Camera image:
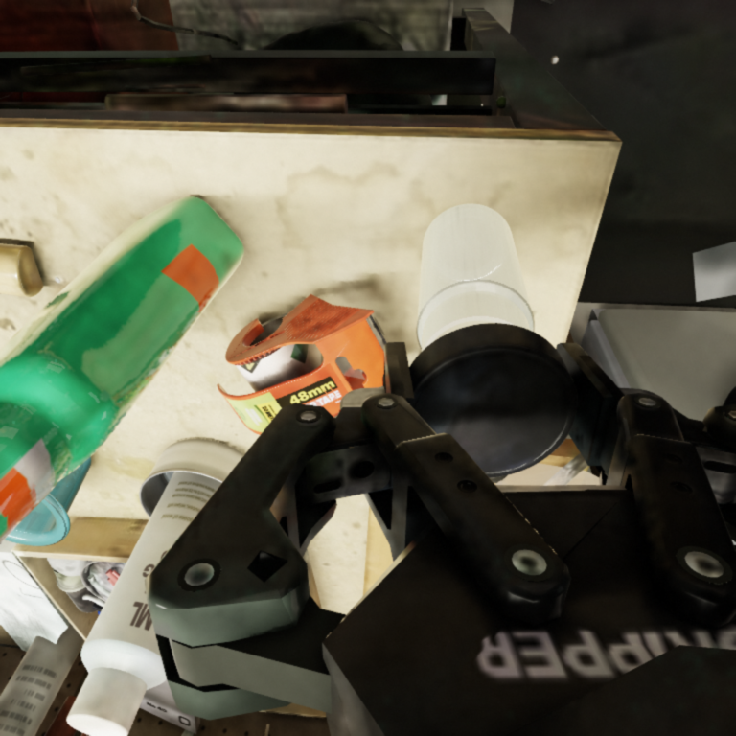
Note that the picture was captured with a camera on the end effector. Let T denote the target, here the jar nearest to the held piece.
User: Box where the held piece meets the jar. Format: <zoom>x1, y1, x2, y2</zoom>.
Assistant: <zoom>320, 130, 660, 470</zoom>
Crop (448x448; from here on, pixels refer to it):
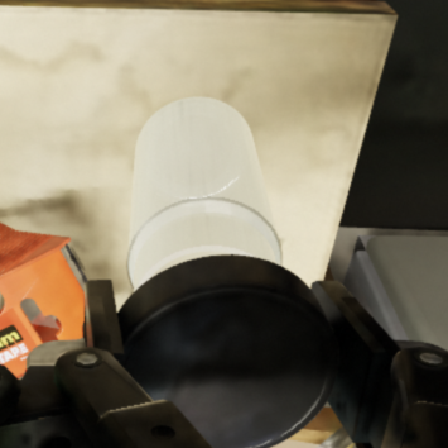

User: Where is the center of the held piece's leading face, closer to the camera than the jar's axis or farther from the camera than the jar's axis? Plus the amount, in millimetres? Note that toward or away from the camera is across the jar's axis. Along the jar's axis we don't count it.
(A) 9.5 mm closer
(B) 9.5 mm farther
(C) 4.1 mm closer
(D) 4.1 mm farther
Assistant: A

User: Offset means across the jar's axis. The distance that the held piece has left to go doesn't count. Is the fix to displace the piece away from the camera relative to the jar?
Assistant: Yes

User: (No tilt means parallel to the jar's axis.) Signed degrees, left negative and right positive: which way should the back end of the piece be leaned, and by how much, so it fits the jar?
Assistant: -6°

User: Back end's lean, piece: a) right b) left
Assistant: a

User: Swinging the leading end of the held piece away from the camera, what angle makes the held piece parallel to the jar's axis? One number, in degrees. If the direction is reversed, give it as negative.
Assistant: -2

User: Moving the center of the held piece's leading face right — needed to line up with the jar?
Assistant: No

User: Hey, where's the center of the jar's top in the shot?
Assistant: (207, 308)

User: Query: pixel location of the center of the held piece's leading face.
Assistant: (214, 347)

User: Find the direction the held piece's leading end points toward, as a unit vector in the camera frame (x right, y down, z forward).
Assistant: [0.01, -0.57, 0.82]

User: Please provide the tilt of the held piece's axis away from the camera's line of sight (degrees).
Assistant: 39 degrees

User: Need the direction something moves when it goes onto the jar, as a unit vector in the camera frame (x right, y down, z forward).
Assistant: [0.11, -0.61, 0.79]

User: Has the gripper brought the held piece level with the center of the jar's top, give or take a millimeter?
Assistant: No

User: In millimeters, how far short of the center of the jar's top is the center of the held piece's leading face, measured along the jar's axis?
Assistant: 28.0 mm

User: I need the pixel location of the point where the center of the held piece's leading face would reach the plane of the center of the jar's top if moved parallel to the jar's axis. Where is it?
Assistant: (208, 279)

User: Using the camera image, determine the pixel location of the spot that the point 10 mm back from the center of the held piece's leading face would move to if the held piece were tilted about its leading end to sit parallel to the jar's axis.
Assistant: (217, 376)

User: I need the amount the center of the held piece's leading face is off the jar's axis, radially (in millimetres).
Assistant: 9.6 mm
